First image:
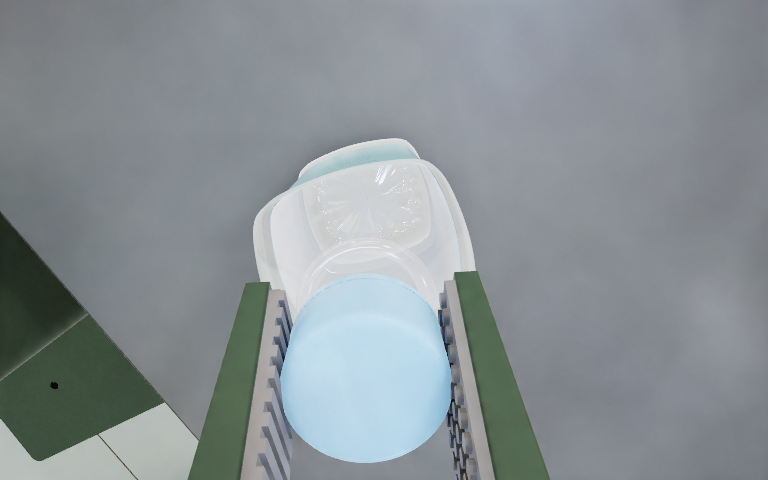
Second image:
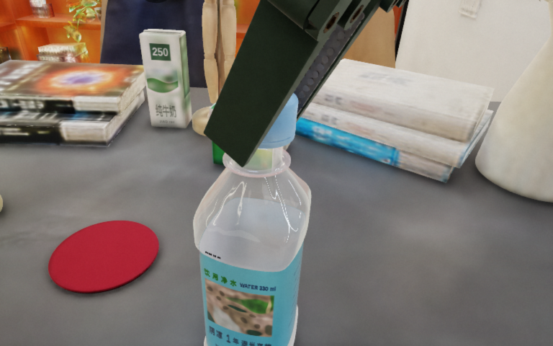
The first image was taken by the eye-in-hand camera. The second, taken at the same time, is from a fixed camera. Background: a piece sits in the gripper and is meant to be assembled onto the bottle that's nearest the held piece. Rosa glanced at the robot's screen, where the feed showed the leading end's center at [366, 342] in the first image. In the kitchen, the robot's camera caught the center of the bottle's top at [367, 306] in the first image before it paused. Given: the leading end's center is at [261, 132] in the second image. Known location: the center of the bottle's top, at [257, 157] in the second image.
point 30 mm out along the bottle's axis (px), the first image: [367, 370]
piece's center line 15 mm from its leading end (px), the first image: [366, 382]
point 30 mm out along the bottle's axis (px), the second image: [258, 98]
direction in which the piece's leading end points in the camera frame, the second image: [-0.09, 0.84, 0.54]
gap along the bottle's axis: 13.9 mm
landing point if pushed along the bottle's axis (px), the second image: [260, 158]
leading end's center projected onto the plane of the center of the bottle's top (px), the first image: [366, 316]
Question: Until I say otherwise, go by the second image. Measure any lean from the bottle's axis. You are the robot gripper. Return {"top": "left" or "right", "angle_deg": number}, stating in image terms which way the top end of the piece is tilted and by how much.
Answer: {"top": "right", "angle_deg": 2}
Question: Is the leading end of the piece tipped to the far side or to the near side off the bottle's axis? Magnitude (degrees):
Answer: far side, 1°
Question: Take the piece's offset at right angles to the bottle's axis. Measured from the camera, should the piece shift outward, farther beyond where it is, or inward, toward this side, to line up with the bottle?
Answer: Outward
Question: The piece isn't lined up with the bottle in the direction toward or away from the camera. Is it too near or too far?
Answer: Too near
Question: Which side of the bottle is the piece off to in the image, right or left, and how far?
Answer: Right, 1.9 mm
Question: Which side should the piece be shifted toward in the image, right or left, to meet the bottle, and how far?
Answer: Left, 1.9 mm
